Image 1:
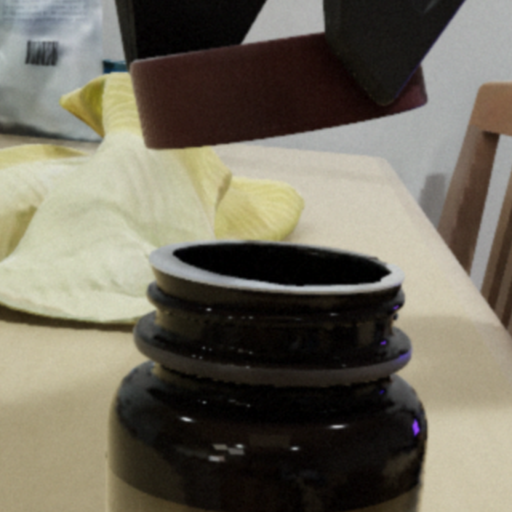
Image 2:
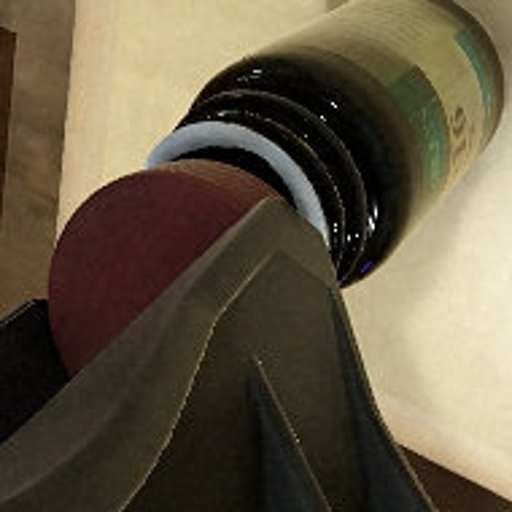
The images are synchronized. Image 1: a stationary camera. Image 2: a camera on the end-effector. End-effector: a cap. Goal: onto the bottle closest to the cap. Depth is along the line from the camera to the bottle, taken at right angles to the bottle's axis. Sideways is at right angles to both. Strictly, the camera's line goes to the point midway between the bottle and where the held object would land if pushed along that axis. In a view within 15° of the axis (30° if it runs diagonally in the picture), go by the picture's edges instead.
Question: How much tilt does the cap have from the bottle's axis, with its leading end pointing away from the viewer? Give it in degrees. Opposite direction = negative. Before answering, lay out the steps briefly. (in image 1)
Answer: If it were straight, the cap would be seen about 86° from end-on
It's seen about 86° from end-on
Its tail end leans 86 - 86 = 0°
Answer: 0
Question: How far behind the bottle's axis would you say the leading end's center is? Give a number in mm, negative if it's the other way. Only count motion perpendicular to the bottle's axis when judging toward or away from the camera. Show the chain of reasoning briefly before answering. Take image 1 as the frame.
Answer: Image 1: leading end at (288, 123), bottle at (279, 261)
Image 2: leading end at (202, 296), bottle at (226, 227)
Let g be the gap along the axis, d the offset away from image 1's camera, and s the offset to the right in image 1
s ≈ 0.3 mm
In image 1 it looks 19.7 mm out along the axis: 0.98 g + 0.18 d = 19.7
In image 2 it looks 5.8 mm across the axis (down is positive): 0.83 d + 0.56 s = 5.8
Solving: g = 18.9 mm, d = 6.8 mm
Answer: 6.8
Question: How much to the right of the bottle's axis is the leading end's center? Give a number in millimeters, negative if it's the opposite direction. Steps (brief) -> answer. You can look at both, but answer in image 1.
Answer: Leading end at (288, 123), bottle at (279, 261)
Gap along the axis ≈ 18.8 mm
Pushed straight on, it lands at (282, 253)
Its miss has a component of 2.1 px to the right
Scale that way ≈ 6.96 px/mm
Offset = 2.1 / 6.96 = 0.3 mm
Answer: 0.3
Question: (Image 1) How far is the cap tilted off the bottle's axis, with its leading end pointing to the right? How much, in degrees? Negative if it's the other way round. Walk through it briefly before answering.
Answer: Leading end at (288, 123)
10 mm back along its center line: (274, 51)
If it were straight, that would be at (292, 51)
The difference has a component of 17.8 px to the left
At about 7.22 px/mm, that's 17.8 / 7.22 = 2.5 mm
Its tail end leans asin(2.5 / 10) = 14° that way, so its leading end points to the right
Answer: 14
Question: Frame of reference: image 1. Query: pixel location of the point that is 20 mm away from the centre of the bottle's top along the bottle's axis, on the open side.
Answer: (286, 118)
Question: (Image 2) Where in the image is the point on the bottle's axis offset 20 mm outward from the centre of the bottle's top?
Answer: (160, 279)
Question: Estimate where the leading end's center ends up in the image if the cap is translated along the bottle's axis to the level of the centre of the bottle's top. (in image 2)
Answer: (261, 244)
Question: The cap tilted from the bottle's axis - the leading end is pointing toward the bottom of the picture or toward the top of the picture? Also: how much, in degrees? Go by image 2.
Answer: down, 8 degrees
